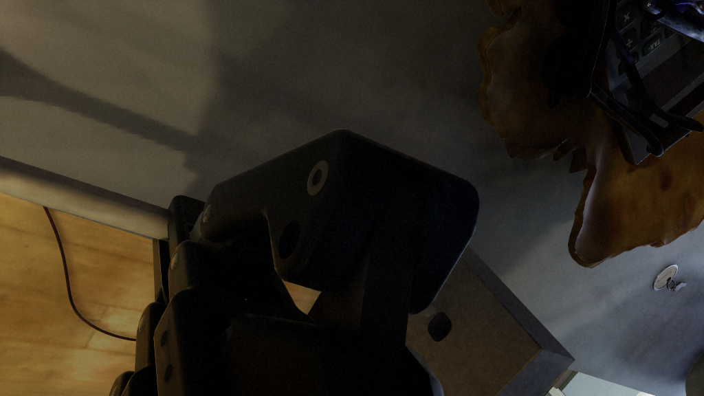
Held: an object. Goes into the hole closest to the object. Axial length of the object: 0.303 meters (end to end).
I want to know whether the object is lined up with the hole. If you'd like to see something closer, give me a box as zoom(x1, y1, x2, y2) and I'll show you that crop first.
zoom(410, 270, 510, 370)
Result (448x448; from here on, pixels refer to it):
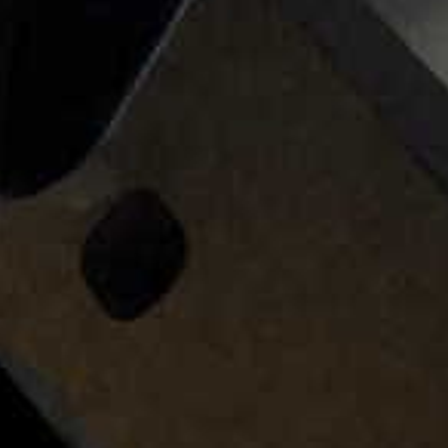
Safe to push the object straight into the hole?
No. Swing the object's tail end 5° nearer to the camera, pivoting on its leading end. Move the object 8.2 mm toward the bottom of the picture and 2.8 mm further from the camera. Then slide it straight in.
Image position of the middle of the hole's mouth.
(132, 253)
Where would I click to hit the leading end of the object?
(97, 159)
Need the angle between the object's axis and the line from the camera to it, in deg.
45
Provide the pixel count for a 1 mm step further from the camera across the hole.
7.3
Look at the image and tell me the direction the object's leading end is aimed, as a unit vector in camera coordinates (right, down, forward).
[0.79, 0.34, 0.51]
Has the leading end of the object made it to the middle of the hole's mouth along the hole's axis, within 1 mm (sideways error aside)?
no
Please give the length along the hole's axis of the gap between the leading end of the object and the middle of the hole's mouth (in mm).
12.7
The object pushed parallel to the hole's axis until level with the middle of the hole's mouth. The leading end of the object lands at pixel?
(171, 185)
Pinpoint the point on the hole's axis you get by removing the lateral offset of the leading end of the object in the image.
(57, 230)
